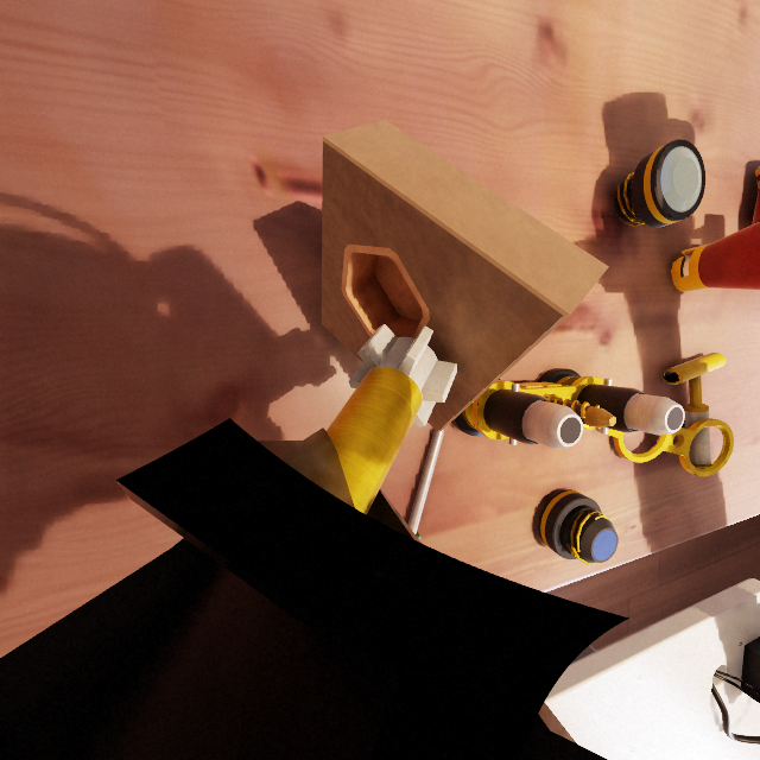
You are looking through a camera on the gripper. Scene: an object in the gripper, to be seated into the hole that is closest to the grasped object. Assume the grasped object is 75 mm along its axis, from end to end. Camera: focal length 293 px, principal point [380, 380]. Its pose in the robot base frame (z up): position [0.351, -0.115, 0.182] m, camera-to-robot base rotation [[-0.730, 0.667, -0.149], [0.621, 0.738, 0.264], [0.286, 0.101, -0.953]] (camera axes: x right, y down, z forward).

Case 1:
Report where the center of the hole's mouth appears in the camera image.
[380, 301]
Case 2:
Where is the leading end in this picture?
[411, 360]
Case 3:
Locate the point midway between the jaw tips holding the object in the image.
[330, 470]
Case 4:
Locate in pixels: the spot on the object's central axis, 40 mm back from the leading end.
[361, 444]
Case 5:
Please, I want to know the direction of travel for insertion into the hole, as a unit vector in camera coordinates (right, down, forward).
[0.68, -0.58, 0.45]
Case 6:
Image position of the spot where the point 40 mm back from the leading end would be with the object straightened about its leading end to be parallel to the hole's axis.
[328, 432]
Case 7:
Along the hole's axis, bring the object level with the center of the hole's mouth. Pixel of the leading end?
[423, 349]
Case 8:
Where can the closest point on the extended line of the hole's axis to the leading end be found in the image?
[366, 311]
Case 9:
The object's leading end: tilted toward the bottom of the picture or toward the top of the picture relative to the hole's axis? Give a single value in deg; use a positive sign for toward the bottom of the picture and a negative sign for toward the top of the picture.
-10
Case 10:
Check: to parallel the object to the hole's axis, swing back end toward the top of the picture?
Yes
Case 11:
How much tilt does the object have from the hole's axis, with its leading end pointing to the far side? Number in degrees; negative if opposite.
17
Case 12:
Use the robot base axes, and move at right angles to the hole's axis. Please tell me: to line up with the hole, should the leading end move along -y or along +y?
-y
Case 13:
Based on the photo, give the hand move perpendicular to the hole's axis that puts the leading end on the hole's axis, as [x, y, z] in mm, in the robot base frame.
[-0.4, -23.5, -7.6]
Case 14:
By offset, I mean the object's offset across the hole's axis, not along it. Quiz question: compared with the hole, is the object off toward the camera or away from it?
Toward it
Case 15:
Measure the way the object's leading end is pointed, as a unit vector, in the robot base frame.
[-0.82, -0.03, -0.57]
